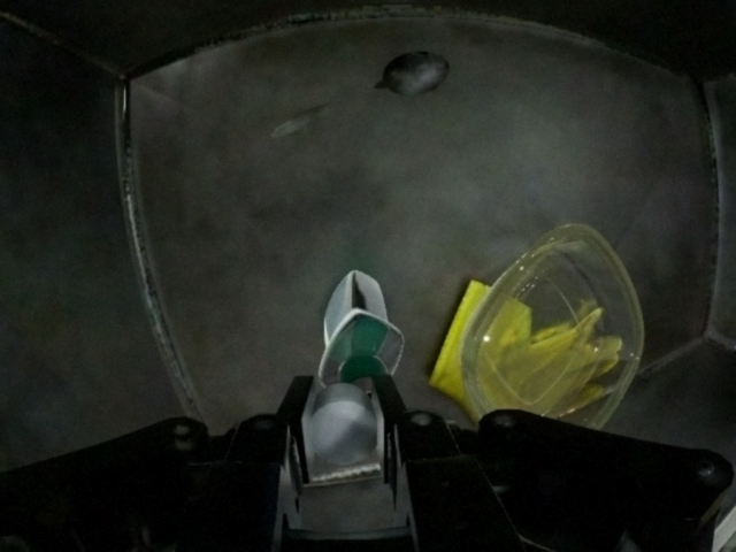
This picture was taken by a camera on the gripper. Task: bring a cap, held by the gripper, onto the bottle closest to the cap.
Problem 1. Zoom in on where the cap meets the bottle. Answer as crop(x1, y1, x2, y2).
crop(230, 320, 410, 500)
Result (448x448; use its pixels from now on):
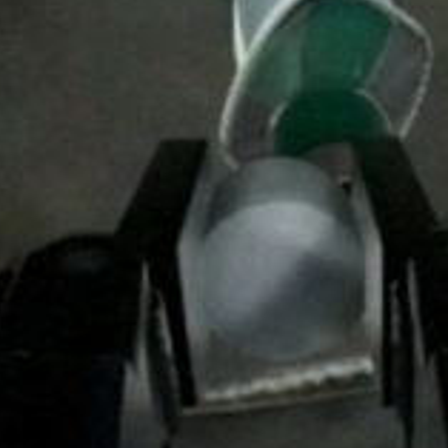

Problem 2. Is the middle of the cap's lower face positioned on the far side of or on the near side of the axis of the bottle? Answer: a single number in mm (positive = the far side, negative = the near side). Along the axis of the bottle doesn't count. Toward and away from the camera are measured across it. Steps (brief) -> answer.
Leading end at (278, 230), bottle at (339, 193)
Gap along the axis ≈ 6.5 mm
Pushed straight on, it lands at (277, 205)
Its miss has a component of 6.5 px to the far side
Scale that way ≈ 5.28 px/mm
Offset = 6.5 / 5.28 = 1.2 mm
Final answer: +1.2

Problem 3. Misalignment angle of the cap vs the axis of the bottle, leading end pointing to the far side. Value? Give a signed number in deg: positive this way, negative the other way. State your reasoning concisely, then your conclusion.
Leading end at (278, 230)
10 mm back along its center line: (280, 257)
If it were straight, that would be at (280, 273)
The difference has a component of 14.3 px to the near side
At about 5.59 px/mm, that's 14.3 / 5.59 = 2.6 mm
Its tail end leans asin(2.6 / 10) = 15° that way, so its leading end points to the far side
Final answer: +15

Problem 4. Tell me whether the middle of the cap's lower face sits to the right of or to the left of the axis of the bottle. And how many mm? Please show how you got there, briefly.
Leading end at (278, 230), bottle at (339, 193)
Gap along the axis ≈ 6.5 mm
Pushed straight on, it lands at (277, 205)
Its miss has a component of 62.7 px left
Scale that way ≈ 6.59 px/mm
Offset = 62.7 / 6.59 = 9.5 mm
Final answer: 9.5 mm left
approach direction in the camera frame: [-0.10, -0.21, 0.97]
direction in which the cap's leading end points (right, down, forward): [-0.09, 0.04, 0.99]
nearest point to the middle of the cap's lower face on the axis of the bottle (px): (343, 217)
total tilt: 15°
